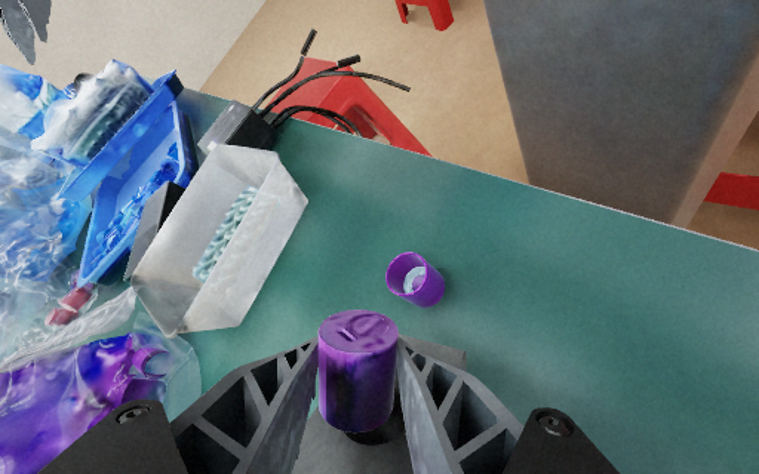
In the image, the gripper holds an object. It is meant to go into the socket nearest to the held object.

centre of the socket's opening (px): (375, 404)
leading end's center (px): (356, 400)
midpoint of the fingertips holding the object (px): (358, 356)
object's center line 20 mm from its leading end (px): (358, 354)
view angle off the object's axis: 47°
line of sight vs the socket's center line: 37°
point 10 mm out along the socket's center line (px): (371, 386)
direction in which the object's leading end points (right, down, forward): [-0.05, 0.97, 0.25]
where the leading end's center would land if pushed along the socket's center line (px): (358, 408)

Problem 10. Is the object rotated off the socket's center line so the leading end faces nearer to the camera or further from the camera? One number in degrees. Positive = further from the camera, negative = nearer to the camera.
-7

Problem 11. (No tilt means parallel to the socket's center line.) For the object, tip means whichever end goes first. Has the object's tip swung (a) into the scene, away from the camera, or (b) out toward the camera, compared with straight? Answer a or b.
b

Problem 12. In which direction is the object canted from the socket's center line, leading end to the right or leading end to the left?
left

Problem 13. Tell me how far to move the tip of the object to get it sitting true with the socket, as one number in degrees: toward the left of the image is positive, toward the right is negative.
-13°

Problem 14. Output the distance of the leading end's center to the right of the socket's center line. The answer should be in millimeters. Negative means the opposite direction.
-7

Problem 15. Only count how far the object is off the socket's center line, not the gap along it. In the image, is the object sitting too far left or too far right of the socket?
Left
